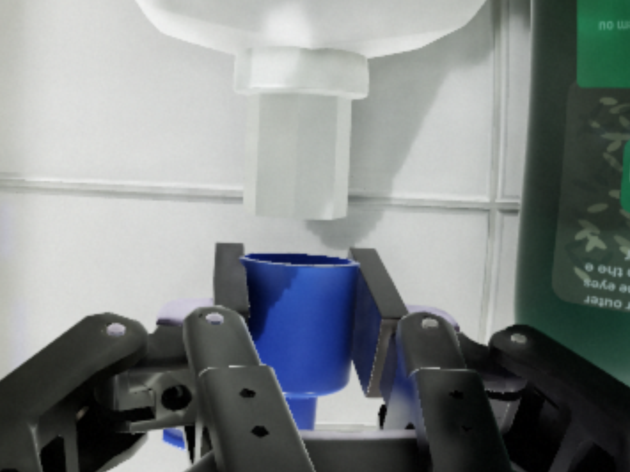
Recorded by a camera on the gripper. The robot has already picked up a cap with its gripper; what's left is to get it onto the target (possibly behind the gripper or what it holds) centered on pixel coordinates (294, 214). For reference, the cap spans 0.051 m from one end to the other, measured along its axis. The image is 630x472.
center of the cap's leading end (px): (298, 258)
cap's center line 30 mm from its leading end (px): (291, 377)
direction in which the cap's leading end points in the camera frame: [0.05, -1.00, 0.00]
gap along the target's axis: 10.8 mm
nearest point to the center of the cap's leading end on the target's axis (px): (292, 258)
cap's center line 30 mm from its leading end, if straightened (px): (291, 375)
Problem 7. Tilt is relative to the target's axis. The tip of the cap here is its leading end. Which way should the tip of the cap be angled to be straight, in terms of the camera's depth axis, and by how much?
Toward the camera, 3°
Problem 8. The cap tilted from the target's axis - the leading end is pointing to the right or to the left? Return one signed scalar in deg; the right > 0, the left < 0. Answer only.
0
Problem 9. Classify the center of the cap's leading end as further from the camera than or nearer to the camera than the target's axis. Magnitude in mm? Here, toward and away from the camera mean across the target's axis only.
Hard to tell from this view: probably between 16.0 mm nearer and 5.0 mm further. A closer look or another angle would help.
